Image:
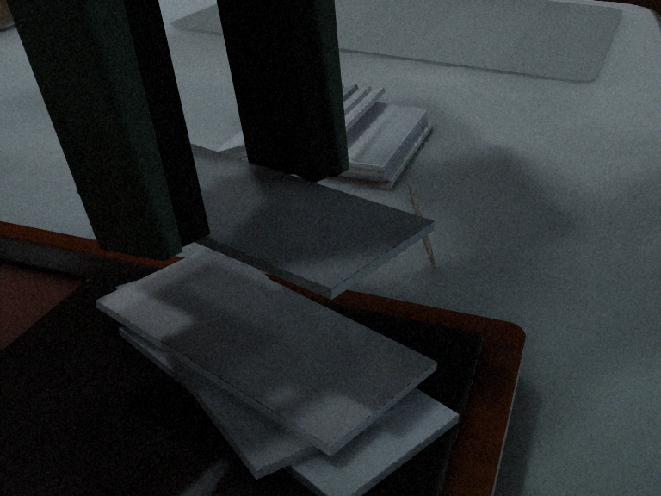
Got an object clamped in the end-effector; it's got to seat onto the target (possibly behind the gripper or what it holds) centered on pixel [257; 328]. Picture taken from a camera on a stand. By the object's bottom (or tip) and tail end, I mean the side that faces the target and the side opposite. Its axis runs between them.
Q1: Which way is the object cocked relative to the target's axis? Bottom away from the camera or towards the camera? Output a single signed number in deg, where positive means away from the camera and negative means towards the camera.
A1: -1
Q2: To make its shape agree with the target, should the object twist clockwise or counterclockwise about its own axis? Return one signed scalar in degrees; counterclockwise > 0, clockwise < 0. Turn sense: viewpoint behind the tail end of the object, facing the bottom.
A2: -3
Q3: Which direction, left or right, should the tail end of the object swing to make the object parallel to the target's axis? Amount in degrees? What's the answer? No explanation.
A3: Right, 1 degree
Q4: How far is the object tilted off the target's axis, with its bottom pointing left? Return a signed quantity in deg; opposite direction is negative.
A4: -1
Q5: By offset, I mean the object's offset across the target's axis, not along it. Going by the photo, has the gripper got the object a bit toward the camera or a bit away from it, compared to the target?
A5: A bit away from the camera, 8.6 mm.
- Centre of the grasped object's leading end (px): [247, 210]
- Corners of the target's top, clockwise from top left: [93, 299], [206, 246], [439, 361], [331, 449]
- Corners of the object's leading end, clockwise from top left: [77, 193], [189, 150], [434, 230], [331, 299]
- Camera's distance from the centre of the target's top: 17.7 cm
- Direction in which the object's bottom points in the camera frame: [0.00, 0.88, 0.47]
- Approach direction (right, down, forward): [-0.02, 0.87, 0.49]
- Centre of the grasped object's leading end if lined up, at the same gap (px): [253, 228]
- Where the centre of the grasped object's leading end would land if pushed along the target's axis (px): [251, 308]
